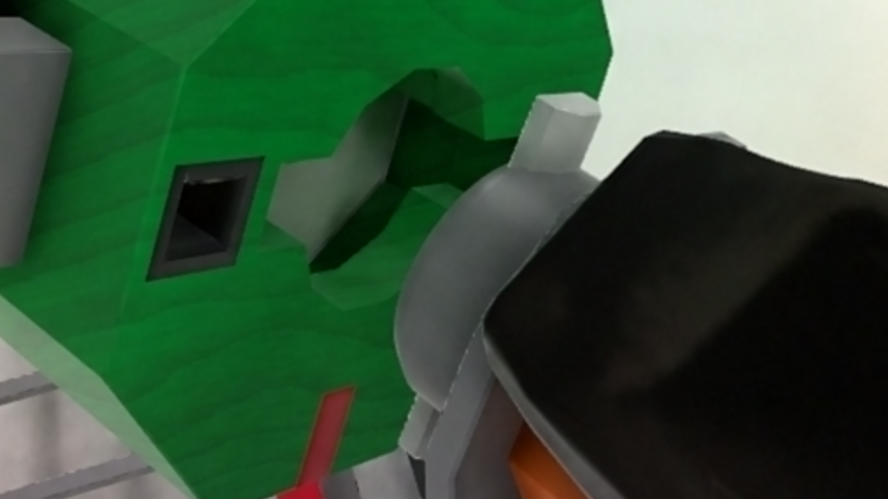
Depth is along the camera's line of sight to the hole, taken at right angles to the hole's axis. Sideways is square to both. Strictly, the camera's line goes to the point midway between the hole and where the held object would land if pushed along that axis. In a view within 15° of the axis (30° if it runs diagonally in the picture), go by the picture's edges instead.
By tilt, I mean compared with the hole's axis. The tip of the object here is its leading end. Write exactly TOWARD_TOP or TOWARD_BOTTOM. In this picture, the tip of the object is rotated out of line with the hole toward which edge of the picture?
TOWARD_TOP
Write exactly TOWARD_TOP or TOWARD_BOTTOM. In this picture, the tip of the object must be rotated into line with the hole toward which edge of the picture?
TOWARD_BOTTOM
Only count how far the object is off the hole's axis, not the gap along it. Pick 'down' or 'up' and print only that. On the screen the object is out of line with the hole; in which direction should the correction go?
up
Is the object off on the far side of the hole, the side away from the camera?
No
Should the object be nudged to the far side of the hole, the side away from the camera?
Yes
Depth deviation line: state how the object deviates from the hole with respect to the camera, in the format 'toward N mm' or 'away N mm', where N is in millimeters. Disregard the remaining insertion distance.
toward 5 mm
